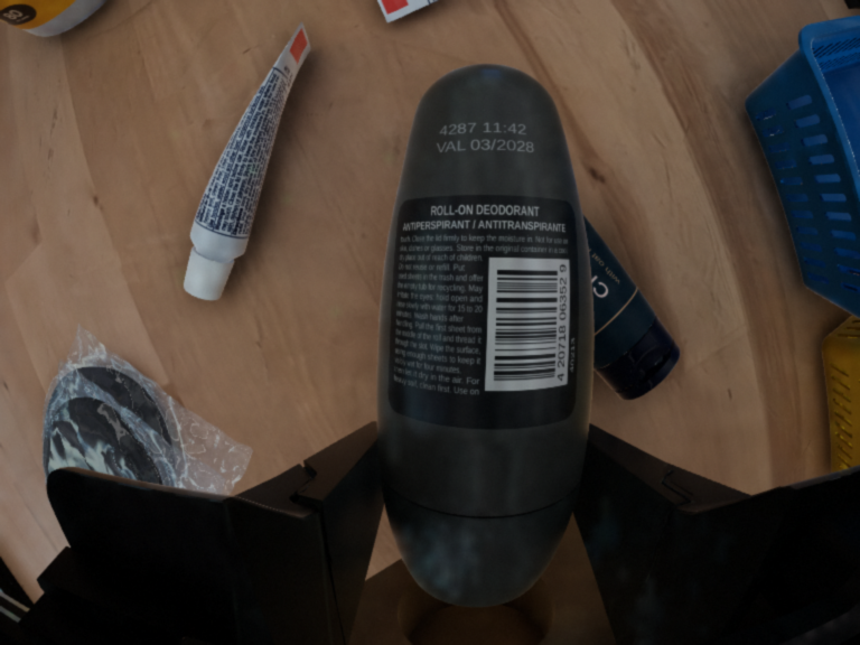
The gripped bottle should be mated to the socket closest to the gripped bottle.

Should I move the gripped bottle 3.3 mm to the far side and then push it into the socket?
Not yet. Tilt the gripped bottle's back end 3 degrees left, pivoting on its leading end. Then make that move, and slide it straight in.
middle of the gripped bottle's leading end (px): [474, 567]
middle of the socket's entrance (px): [476, 606]
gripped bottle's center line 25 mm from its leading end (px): [480, 483]
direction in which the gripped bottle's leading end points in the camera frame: [0.00, 0.99, 0.15]
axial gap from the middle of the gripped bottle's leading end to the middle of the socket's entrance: 18.1 mm
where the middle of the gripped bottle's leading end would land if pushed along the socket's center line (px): [474, 614]
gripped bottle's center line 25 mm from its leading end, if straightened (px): [473, 484]
